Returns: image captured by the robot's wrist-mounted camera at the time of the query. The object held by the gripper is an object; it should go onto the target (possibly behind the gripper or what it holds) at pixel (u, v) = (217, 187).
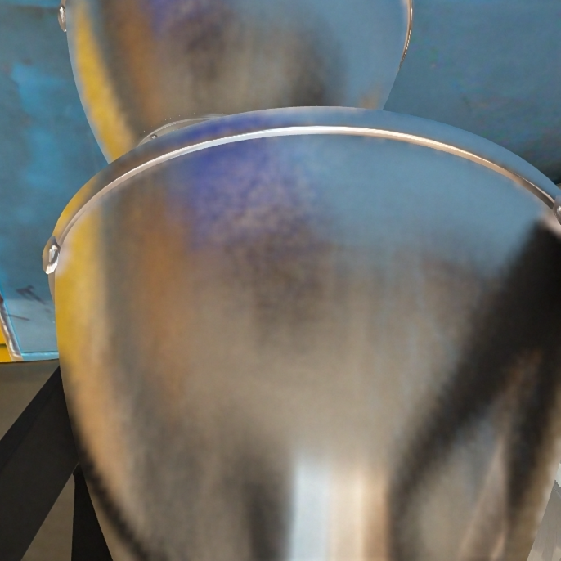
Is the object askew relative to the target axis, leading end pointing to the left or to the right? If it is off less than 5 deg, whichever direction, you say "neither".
neither
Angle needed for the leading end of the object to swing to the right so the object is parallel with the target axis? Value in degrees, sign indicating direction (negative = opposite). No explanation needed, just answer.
1
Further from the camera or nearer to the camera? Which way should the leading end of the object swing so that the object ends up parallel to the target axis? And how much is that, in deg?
0 deg
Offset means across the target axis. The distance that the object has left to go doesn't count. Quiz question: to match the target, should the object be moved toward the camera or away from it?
Away from it
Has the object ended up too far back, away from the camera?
No
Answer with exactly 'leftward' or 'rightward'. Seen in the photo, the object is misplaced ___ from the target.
rightward
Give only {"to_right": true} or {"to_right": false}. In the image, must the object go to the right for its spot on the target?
{"to_right": false}
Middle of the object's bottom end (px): (311, 298)
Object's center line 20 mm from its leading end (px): (311, 436)
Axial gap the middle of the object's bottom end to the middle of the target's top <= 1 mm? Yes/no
No
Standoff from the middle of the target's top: 27 mm
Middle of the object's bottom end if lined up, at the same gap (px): (201, 323)
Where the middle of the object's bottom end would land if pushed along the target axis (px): (313, 157)
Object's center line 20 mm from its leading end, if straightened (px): (309, 436)
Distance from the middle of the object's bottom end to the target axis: 18 mm
